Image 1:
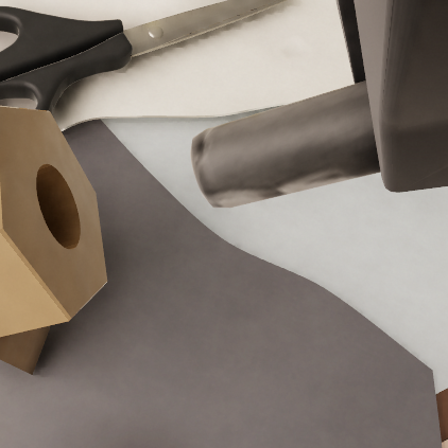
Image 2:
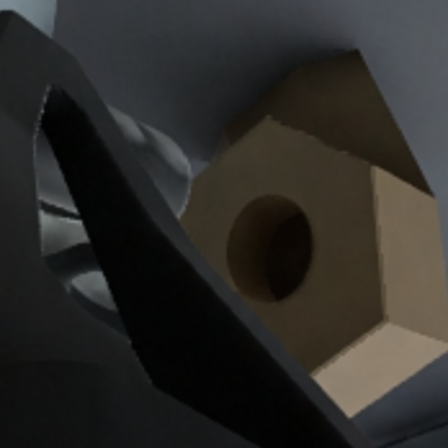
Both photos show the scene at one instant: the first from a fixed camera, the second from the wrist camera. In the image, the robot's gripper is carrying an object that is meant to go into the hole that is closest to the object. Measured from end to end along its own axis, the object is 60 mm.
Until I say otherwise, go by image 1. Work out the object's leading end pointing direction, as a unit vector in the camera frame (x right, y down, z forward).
[-0.92, 0.21, 0.34]
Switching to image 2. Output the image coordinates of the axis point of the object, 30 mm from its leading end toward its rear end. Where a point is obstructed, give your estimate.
(37, 136)
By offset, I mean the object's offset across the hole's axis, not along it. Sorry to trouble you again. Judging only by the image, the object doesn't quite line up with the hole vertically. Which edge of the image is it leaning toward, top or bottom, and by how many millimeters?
Top, 2.2 mm
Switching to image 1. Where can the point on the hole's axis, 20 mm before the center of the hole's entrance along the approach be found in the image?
(145, 180)
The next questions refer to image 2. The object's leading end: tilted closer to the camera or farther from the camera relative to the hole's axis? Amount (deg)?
farther, 4°
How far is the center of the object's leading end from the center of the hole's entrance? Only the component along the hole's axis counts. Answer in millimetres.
30.3 mm
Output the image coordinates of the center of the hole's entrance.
(267, 247)
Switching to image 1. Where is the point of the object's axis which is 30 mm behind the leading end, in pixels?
(355, 129)
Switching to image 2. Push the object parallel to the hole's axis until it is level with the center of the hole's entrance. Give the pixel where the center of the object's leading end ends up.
(263, 232)
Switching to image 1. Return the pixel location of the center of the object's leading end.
(197, 173)
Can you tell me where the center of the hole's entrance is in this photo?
(60, 206)
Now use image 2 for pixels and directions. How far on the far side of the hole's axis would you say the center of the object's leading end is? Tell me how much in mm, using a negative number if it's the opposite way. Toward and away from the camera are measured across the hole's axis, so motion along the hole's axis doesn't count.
1.8
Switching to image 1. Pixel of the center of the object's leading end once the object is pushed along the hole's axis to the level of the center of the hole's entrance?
(66, 213)
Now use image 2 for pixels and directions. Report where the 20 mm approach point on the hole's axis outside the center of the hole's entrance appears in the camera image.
(201, 221)
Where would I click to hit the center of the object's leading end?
(160, 190)
